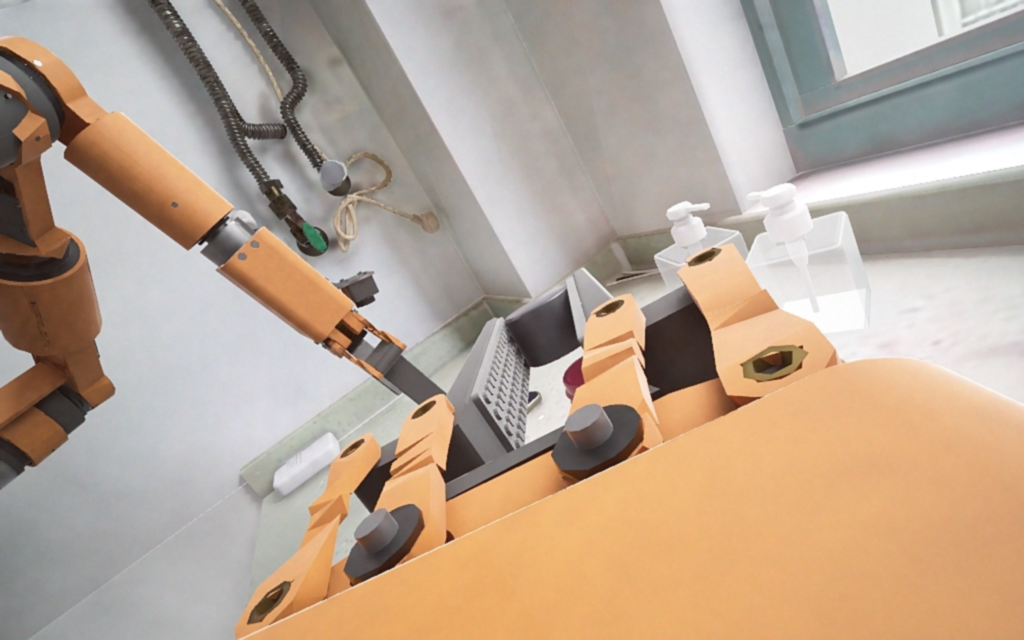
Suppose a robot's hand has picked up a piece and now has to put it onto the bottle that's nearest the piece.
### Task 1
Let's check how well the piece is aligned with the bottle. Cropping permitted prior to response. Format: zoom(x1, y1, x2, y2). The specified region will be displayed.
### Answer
zoom(500, 270, 640, 410)
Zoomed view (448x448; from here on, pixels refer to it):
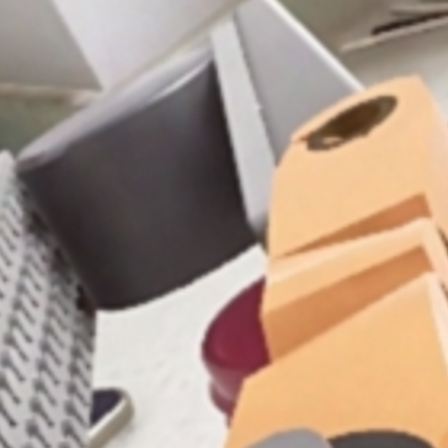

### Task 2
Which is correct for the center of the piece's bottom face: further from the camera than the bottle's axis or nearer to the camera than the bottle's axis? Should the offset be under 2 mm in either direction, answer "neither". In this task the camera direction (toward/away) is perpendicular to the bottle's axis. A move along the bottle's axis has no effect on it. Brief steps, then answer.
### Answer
Lower end at [198, 250], bottle at [290, 308]
Gap along the axis ≈ 8.0 mm
Pushed straight on, it lands at [231, 308]
Its miss has a component of 27.7 px further from the camera
Scale that way ≈ 4.07 px/mm
Offset = 27.7 / 4.07 = 6.8 mm
Answer: further

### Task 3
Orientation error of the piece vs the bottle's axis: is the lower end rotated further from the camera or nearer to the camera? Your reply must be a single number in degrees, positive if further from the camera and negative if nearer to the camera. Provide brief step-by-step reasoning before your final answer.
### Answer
If it were straight, the piece would be seen about 67° from end-on
It's seen about 78° from end-on
Its upper end leans 78 - 67 = 11° further from the camera, so its lower end points nearer to the camera
Answer: -11

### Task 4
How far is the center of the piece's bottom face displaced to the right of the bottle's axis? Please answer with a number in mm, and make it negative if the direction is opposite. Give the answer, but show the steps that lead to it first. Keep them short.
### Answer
Lower end at [198, 250], bottle at [290, 308]
Gap along the axis ≈ 8.0 mm
Pushed straight on, it lands at [231, 308]
Its miss has a component of 52.1 px to the left
Scale that way ≈ 9.3 px/mm
Offset = 52.1 / 9.3 = 5.6 mm
Answer: -5.6
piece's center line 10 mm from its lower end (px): [153, 171]
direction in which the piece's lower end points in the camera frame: [0.50, 0.86, 0.10]
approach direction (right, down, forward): [0.49, 0.83, 0.28]
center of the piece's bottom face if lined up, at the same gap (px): [257, 246]
